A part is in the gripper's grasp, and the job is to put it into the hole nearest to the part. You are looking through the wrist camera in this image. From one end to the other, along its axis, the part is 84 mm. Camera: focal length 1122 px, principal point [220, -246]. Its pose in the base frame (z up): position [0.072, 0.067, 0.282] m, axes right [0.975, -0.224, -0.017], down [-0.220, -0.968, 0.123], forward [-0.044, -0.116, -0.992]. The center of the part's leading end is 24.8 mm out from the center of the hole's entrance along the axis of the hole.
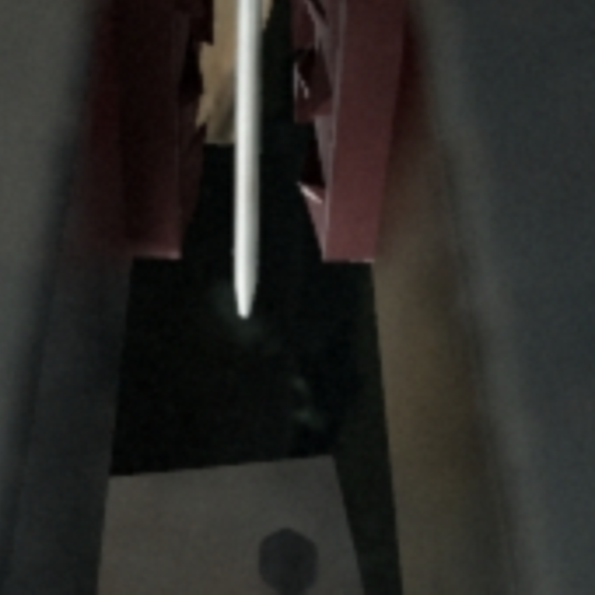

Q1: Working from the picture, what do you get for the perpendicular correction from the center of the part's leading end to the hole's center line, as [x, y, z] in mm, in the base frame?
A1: [4.8, -2.7, 3.9]
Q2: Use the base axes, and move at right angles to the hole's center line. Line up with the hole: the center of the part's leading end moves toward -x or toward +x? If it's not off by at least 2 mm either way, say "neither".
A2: +x
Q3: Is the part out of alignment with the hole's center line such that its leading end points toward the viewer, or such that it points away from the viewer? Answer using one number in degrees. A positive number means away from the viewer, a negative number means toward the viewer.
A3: -6
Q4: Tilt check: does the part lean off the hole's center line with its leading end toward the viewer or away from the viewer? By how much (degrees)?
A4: 6° toward
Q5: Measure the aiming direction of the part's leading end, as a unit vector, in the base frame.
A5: [-0.23, -0.96, -0.18]
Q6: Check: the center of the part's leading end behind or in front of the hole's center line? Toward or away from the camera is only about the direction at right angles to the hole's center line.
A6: Behind
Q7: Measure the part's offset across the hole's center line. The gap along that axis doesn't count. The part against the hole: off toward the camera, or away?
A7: away
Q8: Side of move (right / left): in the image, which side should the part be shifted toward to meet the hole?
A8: Right
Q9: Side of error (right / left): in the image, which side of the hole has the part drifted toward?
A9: Left
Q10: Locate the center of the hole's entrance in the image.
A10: [288, 561]
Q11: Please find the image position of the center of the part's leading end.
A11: [244, 312]
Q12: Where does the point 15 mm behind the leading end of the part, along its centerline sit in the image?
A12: [247, 154]
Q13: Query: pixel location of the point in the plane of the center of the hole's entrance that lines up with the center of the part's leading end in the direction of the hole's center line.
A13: [226, 507]
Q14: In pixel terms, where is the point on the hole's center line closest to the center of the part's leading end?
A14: [314, 364]
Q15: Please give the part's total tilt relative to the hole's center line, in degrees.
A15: 7
